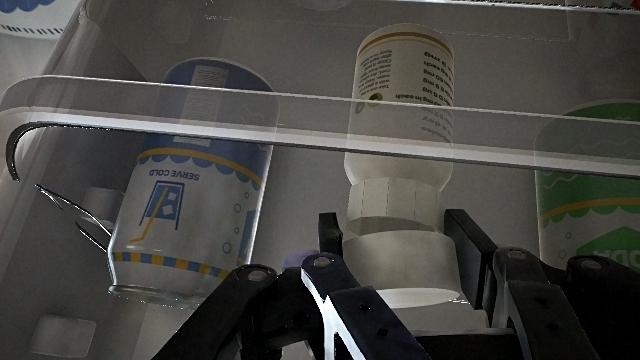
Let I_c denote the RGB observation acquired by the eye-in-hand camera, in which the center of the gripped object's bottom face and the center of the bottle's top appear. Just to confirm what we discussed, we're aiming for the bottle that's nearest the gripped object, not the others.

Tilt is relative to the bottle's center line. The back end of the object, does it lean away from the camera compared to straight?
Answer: No
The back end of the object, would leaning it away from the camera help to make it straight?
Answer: Yes
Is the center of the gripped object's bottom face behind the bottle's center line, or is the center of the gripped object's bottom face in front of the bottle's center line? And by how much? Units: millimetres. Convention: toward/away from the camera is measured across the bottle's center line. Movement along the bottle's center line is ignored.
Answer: In front, 5.4 mm
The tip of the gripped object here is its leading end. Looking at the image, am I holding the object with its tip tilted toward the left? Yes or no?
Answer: Yes
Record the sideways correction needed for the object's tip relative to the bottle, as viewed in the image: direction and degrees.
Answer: Right, 10°
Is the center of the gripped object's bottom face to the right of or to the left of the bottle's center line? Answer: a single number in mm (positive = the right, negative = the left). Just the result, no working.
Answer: +0.7
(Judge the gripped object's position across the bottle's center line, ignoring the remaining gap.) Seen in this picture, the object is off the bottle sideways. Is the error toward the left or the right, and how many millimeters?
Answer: Toward the right, 0.7 mm
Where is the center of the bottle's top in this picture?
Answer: (392, 232)
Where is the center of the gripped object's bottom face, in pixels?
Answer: (393, 248)
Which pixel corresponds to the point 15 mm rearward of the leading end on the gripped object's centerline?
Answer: (397, 289)
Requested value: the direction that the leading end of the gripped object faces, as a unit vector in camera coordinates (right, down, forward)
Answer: [-0.03, -0.90, 0.43]
